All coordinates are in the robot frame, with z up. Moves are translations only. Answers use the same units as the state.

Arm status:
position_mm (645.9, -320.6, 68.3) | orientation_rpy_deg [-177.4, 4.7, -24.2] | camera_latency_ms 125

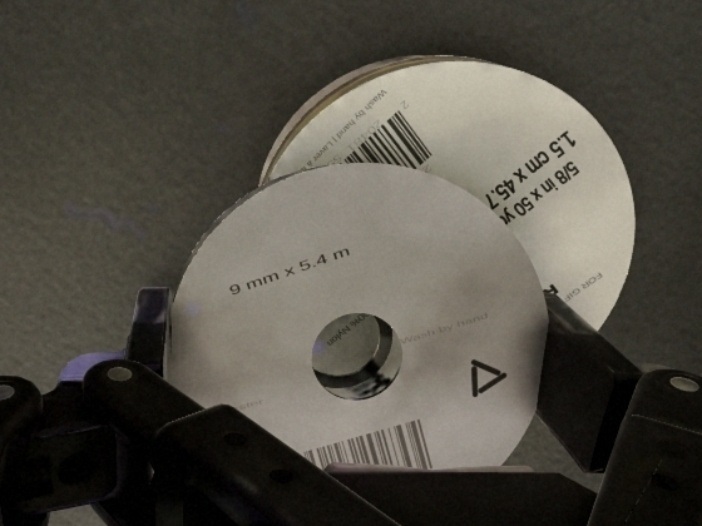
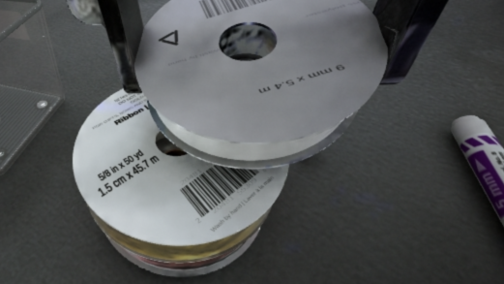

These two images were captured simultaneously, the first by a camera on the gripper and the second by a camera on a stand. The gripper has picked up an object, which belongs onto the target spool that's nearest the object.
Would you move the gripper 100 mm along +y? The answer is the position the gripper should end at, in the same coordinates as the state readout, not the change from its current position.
(645.9, -220.6, 68.3)

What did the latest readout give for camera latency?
125 ms
